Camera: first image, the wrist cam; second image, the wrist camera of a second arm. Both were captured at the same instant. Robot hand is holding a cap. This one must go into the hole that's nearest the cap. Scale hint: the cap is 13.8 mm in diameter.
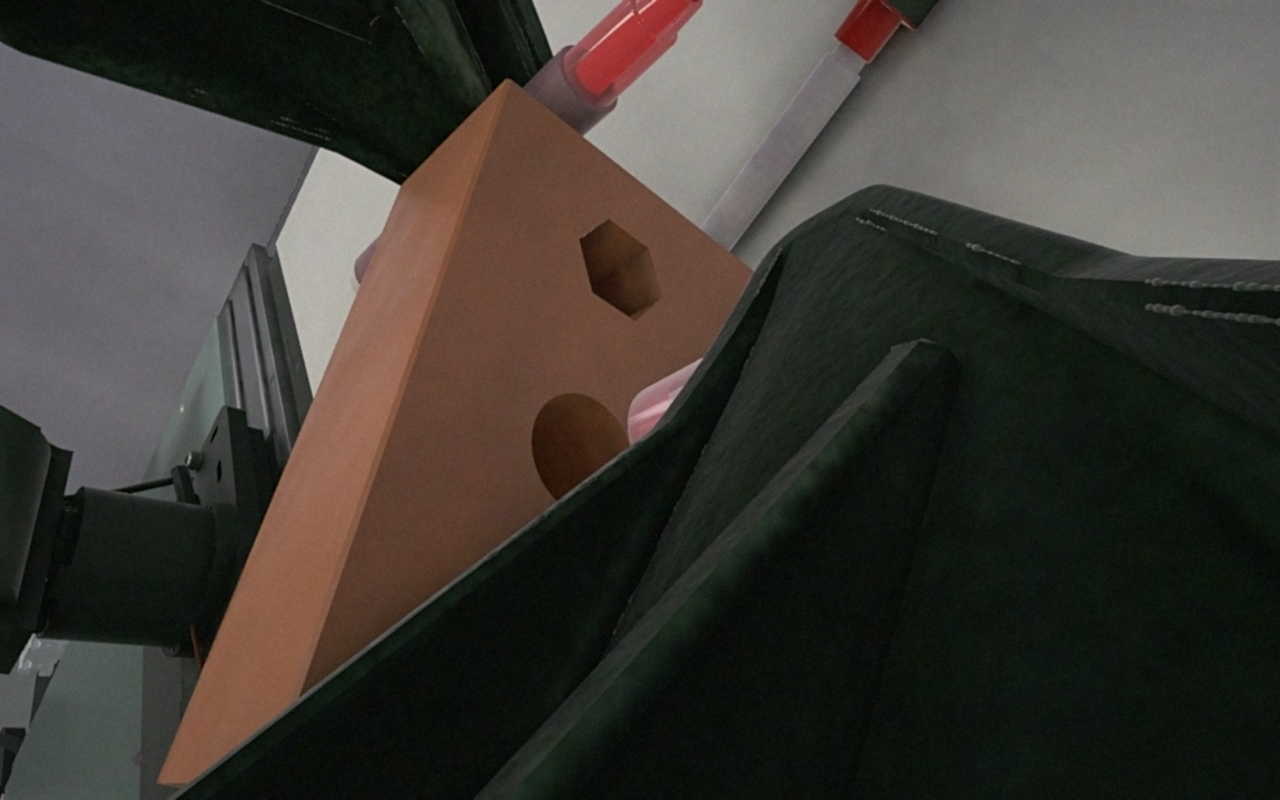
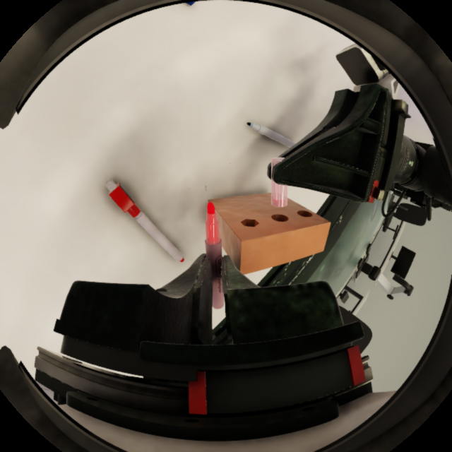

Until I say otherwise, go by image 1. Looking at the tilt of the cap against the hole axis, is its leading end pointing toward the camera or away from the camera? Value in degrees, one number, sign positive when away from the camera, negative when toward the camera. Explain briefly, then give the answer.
If it were straight, the cap would be seen about 48° from end-on
It's seen about 52° from end-on
Its tail end leans 52 - 48 = 4° away from the camera, so its leading end points toward the camera
=> -4

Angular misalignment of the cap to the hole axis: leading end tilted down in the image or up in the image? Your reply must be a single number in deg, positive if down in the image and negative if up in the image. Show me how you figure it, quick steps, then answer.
Leading end at (672,444)
10 mm back along its center line: (740,411)
If it were straight, that would be at (739,418)
The difference has a component of 5.4 px up in the image
At about 9.67 px/mm, that's 5.4 / 9.67 = 0.6 mm
Its tail end leans asin(0.6 / 10) = 3° that way, so its leading end points down in the image
=> 3

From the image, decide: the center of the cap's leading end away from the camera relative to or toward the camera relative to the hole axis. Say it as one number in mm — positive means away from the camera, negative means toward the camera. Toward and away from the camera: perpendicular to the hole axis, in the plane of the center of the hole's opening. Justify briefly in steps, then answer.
Image 1: leading end at (672,444), hole at (584,453)
Image 2: leading end at (279,204), hole at (279,217)
Let g be the gap along the axis, d the offset away from image 1's camera, and s the offset downward in image 1
s ≈ 2.9 mm
In image 1 it looks 9.3 mm out along the axis: 0.67 g + 0.74 d - 0.02 s = 9.3
In image 2 it looks -1.9 mm across the axis (right is positive): -0.98 d + 0.2 s = -1.9
Solving: g = 11.2 mm, d = 2.5 mm
=> 2.5

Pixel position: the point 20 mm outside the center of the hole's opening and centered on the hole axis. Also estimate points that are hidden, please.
(706,401)

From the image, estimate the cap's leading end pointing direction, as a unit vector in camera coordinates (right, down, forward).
[-0.69, 0.38, 0.62]

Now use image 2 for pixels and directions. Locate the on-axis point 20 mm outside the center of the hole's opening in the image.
(282,195)

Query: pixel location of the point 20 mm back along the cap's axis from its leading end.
(279,181)

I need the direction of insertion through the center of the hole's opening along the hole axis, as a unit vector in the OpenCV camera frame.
[0.01, 0.89, 0.45]

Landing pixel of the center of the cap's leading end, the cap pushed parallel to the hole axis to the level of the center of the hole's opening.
(277,216)

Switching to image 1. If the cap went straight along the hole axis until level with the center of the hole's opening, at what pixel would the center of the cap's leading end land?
(608,470)

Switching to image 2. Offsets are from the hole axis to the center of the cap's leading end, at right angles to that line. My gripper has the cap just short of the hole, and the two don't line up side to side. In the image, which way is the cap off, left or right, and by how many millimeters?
Left, 1.9 mm

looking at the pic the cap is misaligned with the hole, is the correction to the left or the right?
to the right

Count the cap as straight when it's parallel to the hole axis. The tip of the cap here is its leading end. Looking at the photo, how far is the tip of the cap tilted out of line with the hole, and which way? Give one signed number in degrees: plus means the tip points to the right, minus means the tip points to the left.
5°

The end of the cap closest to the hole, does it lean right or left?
It leans right.
